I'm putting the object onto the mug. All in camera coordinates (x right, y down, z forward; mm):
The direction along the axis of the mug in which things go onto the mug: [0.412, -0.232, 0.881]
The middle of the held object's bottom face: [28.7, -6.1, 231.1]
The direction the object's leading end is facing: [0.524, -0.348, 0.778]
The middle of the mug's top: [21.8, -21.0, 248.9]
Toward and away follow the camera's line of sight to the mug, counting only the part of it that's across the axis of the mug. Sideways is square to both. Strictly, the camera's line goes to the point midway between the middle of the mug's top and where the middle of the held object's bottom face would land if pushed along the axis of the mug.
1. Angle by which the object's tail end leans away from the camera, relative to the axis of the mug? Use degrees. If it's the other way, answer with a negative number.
+11

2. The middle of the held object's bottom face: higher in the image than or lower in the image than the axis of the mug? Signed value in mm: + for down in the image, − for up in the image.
+16.5

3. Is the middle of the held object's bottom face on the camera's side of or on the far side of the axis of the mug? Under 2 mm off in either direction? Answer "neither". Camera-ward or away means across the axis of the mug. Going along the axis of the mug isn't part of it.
camera's side

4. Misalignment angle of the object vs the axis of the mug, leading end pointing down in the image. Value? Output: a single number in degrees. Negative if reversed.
-3
